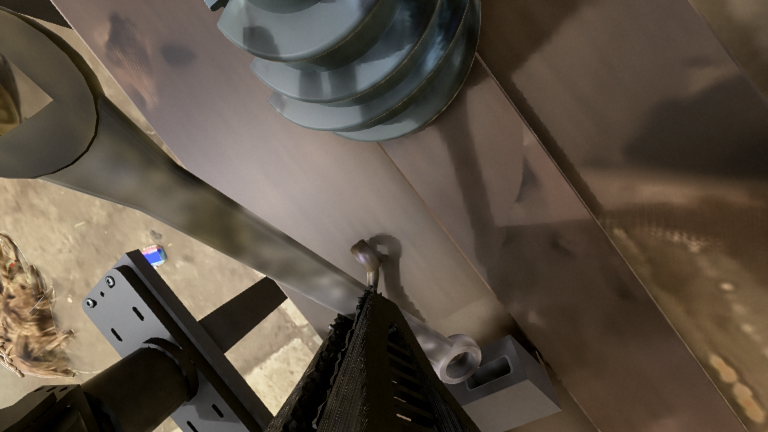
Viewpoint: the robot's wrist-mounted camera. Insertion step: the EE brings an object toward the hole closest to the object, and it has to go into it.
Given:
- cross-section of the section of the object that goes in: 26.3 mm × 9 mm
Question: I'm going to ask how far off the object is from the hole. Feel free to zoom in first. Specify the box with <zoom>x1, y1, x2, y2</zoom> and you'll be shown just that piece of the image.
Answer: <zoom>380, 282, 530, 432</zoom>
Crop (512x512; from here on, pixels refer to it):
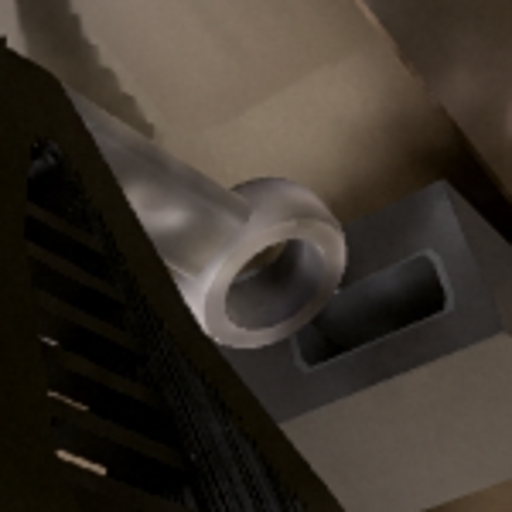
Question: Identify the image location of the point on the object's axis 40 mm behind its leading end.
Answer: (149, 199)
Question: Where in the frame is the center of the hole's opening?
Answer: (366, 311)
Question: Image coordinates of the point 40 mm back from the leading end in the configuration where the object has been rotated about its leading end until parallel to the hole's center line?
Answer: (157, 165)
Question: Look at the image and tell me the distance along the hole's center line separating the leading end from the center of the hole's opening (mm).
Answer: 15.5 mm
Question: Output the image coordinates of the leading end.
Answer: (308, 289)
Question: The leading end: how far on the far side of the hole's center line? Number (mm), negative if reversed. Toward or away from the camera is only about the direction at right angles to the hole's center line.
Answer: -0.8
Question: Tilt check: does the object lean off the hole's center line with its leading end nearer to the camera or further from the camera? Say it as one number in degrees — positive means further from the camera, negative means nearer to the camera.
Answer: +3
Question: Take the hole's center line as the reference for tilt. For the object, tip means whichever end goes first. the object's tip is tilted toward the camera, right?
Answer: no
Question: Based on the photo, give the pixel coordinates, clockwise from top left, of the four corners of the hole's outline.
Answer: (290, 313), (429, 251), (450, 307), (304, 370)
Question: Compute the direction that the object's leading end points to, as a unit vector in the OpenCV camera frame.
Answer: [0.69, 0.55, 0.47]
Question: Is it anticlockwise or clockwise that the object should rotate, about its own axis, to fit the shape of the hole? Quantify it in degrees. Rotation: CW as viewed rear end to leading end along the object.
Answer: clockwise, 20°
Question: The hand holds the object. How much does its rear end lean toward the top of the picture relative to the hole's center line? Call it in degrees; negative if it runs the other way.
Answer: -6
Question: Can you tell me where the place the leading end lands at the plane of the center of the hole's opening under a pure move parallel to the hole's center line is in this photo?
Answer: (359, 330)
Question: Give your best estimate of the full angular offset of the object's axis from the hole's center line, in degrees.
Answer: 7°
